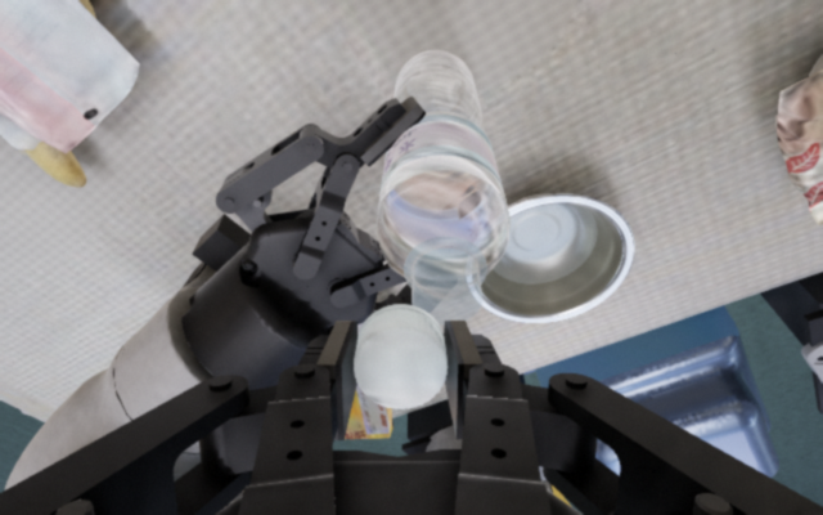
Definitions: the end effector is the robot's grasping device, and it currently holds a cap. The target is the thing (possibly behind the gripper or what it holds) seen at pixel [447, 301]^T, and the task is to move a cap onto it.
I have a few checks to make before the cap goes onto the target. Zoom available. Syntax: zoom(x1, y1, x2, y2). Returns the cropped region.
zoom(270, 170, 540, 440)
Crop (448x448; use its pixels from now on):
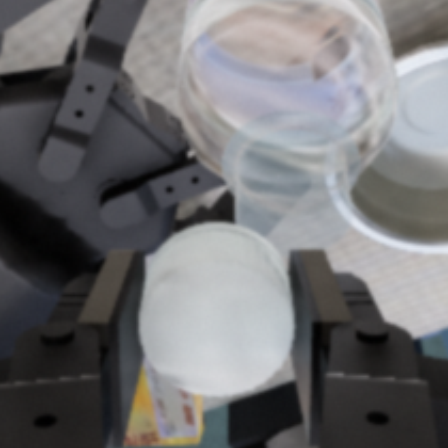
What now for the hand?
Tilt the cap's back end 22.3° away from the viewer, pivoting on its leading end. Move the cap 16.3 mm to the right and 9.3 mm toward the viewer. Then guide it straight on.
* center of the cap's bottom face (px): [217, 290]
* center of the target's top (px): [293, 217]
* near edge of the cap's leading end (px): [214, 222]
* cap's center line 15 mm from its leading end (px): [215, 328]
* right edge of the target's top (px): [353, 217]
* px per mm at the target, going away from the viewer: 3.4
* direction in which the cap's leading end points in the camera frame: [0.00, -0.29, 0.96]
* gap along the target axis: 11.9 mm
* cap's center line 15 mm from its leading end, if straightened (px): [214, 351]
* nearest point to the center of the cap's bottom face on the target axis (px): [296, 259]
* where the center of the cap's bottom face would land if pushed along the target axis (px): [218, 248]
